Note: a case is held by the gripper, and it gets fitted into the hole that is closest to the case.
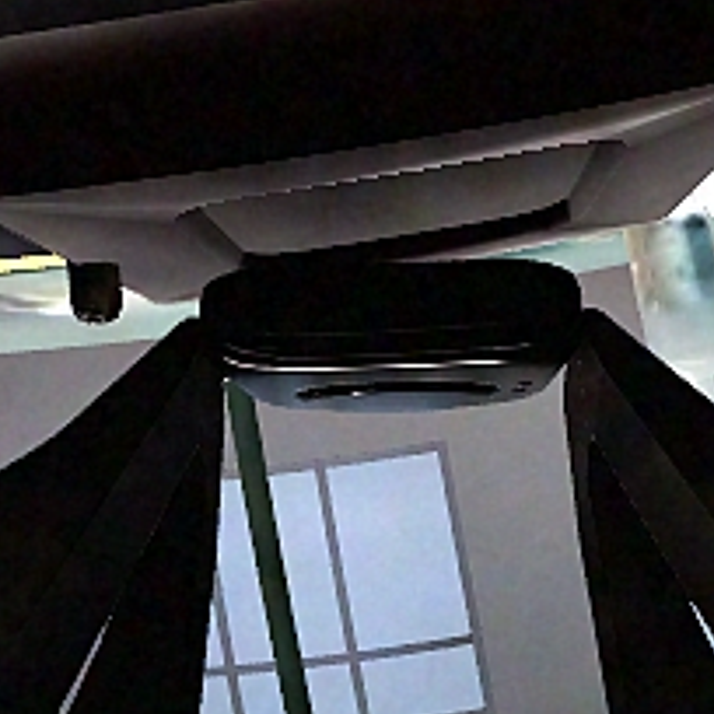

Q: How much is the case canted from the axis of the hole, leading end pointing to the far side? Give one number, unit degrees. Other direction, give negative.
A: 5
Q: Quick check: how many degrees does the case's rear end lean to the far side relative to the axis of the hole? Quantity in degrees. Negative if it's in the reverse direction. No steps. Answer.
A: -5
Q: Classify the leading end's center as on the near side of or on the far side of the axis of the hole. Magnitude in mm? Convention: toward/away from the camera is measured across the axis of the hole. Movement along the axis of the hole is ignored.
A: Hard to tell from this view: somewhere between 9.0 mm to the near side and 1.0 mm to the far side. I'd look again from closer, or from another side.
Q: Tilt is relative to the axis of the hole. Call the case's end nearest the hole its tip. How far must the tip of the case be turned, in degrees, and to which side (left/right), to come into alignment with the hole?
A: 7 degrees, left
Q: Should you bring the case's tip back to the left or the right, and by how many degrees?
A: The left, 7°
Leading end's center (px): x=393, y=304
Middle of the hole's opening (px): x=407, y=223
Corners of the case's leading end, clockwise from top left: x=185, y=261, x=587, y=248, x=543, y=330, x=256, y=339
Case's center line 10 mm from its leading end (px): x=396, y=390
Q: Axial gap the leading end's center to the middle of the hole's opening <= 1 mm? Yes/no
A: No
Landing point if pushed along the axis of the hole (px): x=380, y=223
